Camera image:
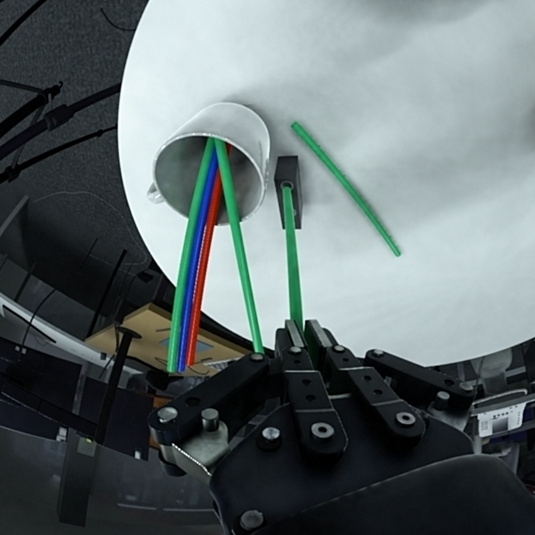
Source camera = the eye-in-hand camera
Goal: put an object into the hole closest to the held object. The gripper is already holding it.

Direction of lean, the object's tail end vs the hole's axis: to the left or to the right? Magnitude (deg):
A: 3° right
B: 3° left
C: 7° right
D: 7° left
C
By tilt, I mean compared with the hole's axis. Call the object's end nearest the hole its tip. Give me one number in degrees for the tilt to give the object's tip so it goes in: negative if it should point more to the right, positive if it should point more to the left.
-7°
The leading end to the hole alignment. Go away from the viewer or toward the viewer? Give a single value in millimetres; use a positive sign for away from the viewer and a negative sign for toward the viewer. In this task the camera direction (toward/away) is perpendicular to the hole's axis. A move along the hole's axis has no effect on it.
0
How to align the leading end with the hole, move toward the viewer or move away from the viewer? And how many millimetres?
0 mm
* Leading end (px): (286, 190)
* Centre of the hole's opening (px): (286, 186)
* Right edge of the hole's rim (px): (292, 186)
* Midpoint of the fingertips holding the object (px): (297, 335)
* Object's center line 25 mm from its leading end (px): (288, 207)
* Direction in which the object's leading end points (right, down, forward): [0.01, -0.82, 0.58]
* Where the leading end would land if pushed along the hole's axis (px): (287, 186)
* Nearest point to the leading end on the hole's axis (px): (286, 189)
